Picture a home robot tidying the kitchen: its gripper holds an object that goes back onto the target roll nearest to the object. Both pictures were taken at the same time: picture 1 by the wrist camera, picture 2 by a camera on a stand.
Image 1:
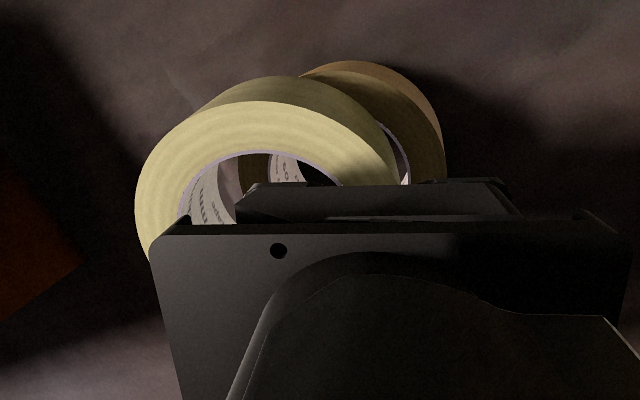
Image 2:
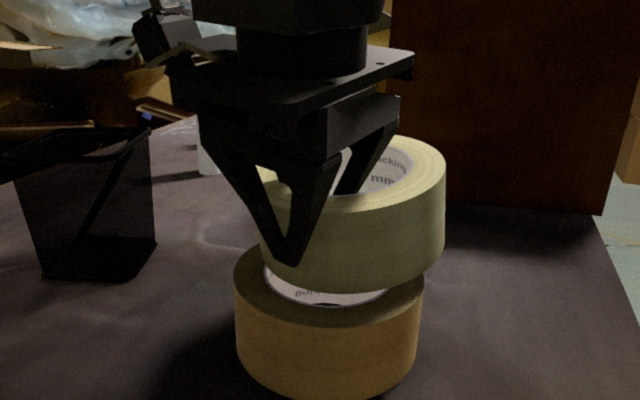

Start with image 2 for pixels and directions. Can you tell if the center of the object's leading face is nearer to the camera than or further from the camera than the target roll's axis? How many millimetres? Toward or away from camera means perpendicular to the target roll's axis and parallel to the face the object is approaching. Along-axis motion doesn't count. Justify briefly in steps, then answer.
Image 2: leading end at (351, 237), target roll at (328, 269)
Image 1: leading end at (287, 187), target roll at (336, 181)
Let g be the gap along the axis, d the offset away from image 2's camera, and s the offset to the right in image 2
s ≈ 12.8 mm
In image 2 it looks 20.5 mm out along the axis: 0.86 g + 0.5 d - 0.01 s = 20.5
In image 1 it looks 14.8 mm out along the axis: 0.41 g + 0.8 d - 0.44 s = 14.8
Solving: g = 13.0 mm, d = 18.9 mm
Final answer: Further, 18.9 mm
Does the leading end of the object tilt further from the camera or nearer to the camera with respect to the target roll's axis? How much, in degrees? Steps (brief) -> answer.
If it were straight, the object would be seen about 64° from end-on
It's seen about 59° from end-on
Its tail end leans 64 - 59 = 5° nearer to the camera, so its leading end points further from the camera
Final answer: Further, 5°
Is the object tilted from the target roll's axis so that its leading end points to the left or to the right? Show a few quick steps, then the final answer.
Leading end at (351, 237)
30 mm back along its center line: (347, 194)
If it were straight, that would be at (354, 192)
The difference has a component of 6.4 px to the left
At about 1.69 px/mm, that's 6.4 / 1.69 = 3.8 mm
Its tail end leans asin(3.8 / 30) = 7° that way, so its leading end points to the right
Final answer: Right
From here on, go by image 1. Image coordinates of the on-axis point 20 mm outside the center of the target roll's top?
(328, 195)
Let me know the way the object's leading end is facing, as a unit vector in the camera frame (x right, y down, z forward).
[0.08, -0.46, 0.89]
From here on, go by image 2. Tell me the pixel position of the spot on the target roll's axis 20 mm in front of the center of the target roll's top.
(329, 239)
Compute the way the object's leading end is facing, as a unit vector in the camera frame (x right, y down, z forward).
[0.10, 0.89, 0.45]
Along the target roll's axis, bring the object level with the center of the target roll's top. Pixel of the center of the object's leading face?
(350, 255)
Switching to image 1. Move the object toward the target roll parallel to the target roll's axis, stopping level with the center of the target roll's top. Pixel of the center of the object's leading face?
(294, 179)
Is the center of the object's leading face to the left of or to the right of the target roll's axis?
Left
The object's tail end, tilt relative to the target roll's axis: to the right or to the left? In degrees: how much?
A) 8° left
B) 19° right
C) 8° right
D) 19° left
C
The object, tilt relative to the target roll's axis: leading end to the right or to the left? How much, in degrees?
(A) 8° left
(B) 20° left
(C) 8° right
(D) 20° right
A
